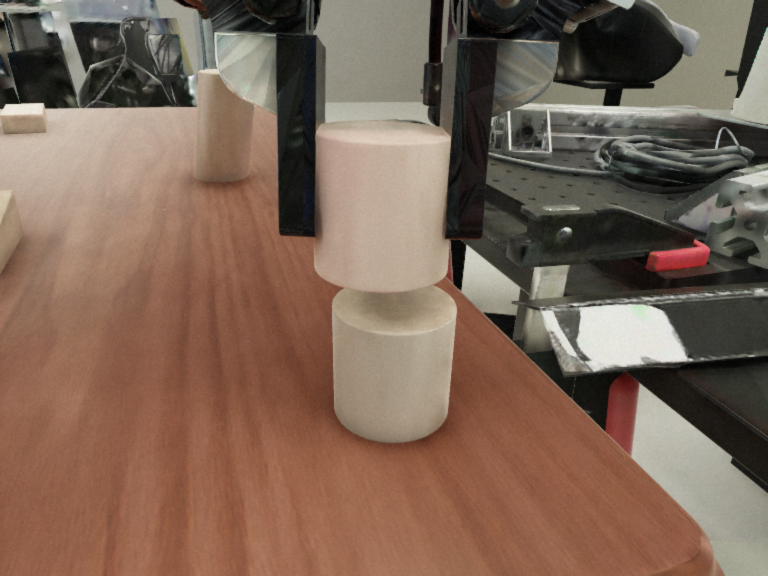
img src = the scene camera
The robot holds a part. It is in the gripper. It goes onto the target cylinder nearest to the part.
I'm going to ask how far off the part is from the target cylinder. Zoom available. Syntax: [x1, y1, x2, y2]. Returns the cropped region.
[190, 60, 540, 410]
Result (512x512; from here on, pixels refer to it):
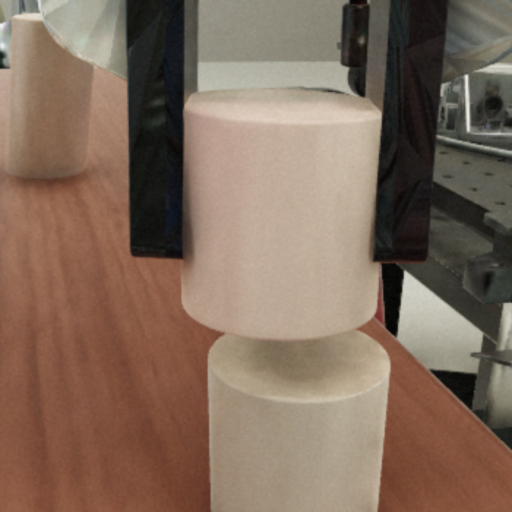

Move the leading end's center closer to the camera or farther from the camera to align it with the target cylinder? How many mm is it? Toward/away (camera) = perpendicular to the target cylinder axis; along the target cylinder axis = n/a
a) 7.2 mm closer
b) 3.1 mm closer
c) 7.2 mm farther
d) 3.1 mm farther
d

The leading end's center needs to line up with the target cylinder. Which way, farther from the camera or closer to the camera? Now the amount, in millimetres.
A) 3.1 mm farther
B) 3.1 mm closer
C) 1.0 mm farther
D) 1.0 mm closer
A

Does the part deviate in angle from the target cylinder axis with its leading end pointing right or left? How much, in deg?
0 degrees

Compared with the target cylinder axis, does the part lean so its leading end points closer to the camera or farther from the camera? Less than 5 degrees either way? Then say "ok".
ok

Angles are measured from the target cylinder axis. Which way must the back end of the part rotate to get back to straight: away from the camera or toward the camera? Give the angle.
Toward the camera, 2°
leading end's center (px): [279, 303]
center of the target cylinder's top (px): [299, 354]
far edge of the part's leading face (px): [281, 270]
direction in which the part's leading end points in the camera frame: [-0.03, 0.92, 0.40]
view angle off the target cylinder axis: 63 degrees
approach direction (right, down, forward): [-0.03, 0.90, 0.43]
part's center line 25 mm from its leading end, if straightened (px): [285, 135]
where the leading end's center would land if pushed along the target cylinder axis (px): [277, 362]
